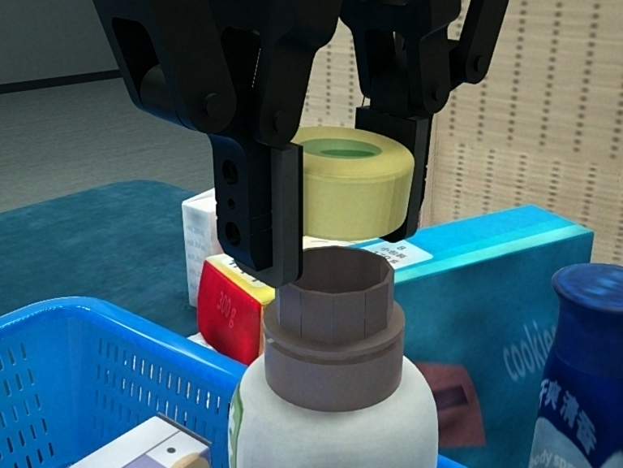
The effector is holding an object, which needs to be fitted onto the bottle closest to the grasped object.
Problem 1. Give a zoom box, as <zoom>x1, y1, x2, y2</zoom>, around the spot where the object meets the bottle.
<zoom>230, 110, 460, 340</zoom>
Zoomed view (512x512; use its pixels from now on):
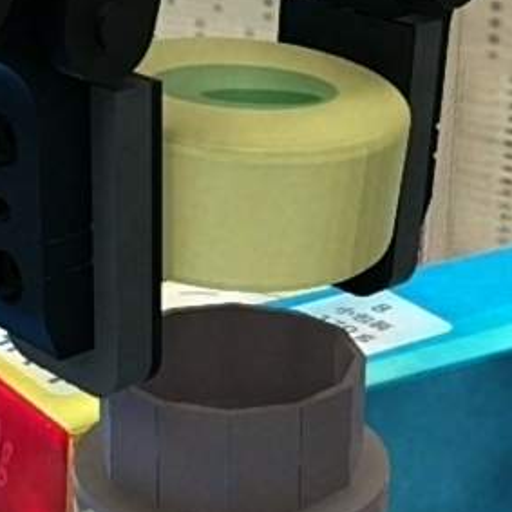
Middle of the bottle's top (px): (230, 354)
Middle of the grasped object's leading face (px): (229, 222)
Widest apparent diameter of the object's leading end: 322 px
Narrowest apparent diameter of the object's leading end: 135 px
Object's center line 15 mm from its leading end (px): (241, 109)
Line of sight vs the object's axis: 65°
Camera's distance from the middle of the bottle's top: 19.5 cm
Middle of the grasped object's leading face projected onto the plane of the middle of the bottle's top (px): (228, 352)
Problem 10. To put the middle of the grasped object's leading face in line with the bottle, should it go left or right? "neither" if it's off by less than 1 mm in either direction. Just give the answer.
neither
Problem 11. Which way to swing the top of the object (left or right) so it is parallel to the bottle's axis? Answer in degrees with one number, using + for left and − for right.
5
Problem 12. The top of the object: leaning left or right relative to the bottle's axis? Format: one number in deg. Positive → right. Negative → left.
5
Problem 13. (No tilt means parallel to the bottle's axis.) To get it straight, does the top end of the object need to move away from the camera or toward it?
Away
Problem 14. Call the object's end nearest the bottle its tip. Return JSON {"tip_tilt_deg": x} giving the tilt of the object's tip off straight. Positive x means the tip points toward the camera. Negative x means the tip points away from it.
{"tip_tilt_deg": -5}
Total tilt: 7°
